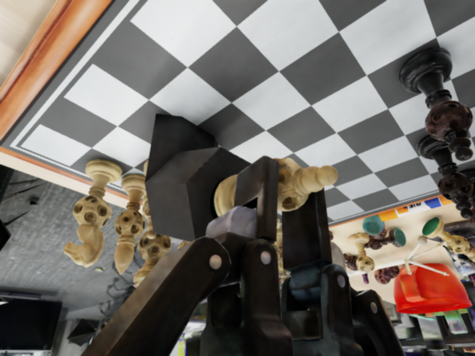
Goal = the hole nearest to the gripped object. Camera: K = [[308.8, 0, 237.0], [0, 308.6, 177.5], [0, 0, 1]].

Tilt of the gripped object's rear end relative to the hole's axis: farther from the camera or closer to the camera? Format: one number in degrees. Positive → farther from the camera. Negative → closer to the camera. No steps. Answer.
-11
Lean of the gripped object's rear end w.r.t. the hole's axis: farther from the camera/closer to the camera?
Closer
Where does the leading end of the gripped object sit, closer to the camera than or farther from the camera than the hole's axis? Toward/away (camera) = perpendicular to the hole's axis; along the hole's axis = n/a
Closer
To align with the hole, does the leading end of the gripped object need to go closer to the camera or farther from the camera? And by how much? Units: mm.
Farther, 3.8 mm
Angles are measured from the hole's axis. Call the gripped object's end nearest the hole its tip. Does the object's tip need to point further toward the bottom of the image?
No
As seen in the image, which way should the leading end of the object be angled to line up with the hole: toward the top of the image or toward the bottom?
top
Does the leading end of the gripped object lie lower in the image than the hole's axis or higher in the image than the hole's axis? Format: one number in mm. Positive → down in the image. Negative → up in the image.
0.3
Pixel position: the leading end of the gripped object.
(235, 202)
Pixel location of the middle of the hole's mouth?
(229, 201)
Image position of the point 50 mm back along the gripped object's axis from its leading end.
(299, 181)
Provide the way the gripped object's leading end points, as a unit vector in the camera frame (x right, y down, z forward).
[-0.54, 0.24, 0.81]
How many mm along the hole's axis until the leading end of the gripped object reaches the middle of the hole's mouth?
9.2 mm
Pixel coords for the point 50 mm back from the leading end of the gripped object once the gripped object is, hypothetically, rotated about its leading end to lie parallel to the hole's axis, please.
(315, 208)
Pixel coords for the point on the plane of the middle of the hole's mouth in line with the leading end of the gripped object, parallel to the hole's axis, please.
(224, 201)
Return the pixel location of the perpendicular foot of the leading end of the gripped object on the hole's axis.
(240, 202)
